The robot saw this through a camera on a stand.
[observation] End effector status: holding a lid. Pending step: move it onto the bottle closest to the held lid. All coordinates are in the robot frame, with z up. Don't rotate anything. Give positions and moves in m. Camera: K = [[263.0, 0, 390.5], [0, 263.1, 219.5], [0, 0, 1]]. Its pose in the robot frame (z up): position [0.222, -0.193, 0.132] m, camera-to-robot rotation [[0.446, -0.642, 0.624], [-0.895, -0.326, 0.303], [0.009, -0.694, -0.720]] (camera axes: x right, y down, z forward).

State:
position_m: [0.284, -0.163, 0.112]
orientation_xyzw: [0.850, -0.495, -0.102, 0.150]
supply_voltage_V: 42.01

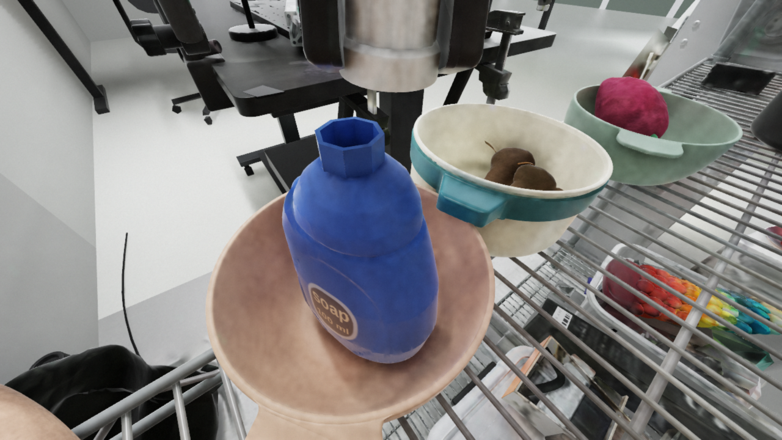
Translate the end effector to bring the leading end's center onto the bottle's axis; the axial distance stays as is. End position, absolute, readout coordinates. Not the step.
[0.276, -0.155, 0.112]

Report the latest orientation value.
[0.850, -0.495, -0.102, 0.150]
